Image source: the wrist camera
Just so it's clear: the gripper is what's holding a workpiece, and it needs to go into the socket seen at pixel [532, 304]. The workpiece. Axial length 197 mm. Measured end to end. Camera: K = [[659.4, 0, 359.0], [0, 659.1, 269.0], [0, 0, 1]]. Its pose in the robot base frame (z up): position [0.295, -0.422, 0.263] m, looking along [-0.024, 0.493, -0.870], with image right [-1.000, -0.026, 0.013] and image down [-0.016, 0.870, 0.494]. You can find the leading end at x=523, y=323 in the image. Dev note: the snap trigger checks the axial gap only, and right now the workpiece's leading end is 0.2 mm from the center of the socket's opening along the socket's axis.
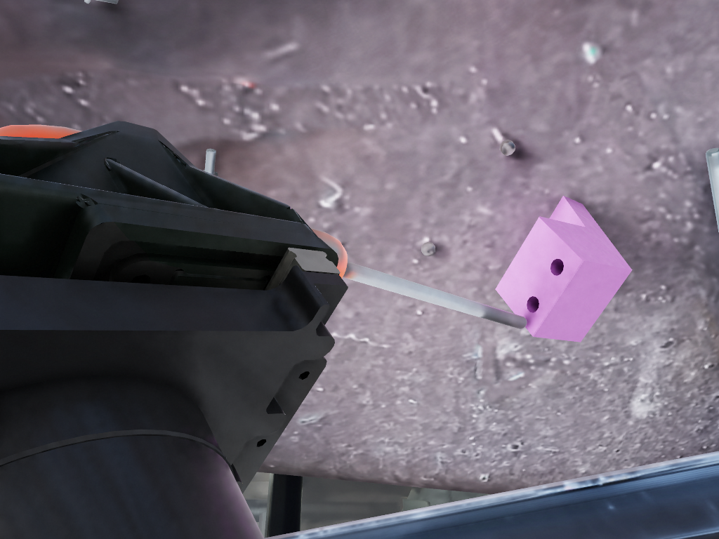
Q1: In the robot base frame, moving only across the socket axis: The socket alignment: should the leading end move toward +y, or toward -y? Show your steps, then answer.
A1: Move toward the bottom of the picture ≈ -8.1 mm, along [0.12, 0.85, 0.52]
Move away from the viewer ≈ -3.5 mm, along [0.46, 0.41, -0.78]
y: -8.1 × 0.85 + -3.5 × 0.41 = -8.3 mm
Answer: -y
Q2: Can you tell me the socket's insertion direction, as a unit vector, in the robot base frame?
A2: [-0.88, 0.33, -0.34]
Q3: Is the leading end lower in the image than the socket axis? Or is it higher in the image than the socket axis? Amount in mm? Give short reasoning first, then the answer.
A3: Leading end at x=523, y=323, socket at x=532, y=304
Gap along the axis ≈ 0.2 mm
Pushed straight in, it lands at x=524, y=323
Its miss has a component of 20.1 px toward the bottom of the picture
Scale that way ≈ 2.5 px/mm
Offset = 20.1 / 2.5 = 8.0 mm
Answer: lower, 8.0 mm
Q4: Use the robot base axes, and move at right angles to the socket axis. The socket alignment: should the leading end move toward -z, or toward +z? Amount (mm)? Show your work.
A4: Move toward the bottom of the picture ≈ -8.1 mm, along [0.12, 0.85, 0.52]
Move away from the viewer ≈ -3.5 mm, along [0.46, 0.41, -0.78]
z: -8.1 × 0.52 + -3.5 × -0.78 = -1.5 mm
Answer: -z, 1.5 mm
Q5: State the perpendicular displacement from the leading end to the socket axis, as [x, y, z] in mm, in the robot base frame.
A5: [-2.6, -8.3, -1.4]
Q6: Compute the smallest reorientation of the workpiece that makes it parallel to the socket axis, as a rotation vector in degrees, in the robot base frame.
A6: [-3, -3, 6]
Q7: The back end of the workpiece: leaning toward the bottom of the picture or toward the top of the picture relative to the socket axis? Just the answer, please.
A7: up
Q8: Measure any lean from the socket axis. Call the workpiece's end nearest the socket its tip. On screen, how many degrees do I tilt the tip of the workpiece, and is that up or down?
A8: 8°, up
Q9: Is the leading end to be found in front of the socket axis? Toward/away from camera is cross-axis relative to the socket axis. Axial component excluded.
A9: no
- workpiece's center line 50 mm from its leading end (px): x=426, y=293
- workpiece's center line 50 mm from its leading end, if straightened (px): x=421, y=310
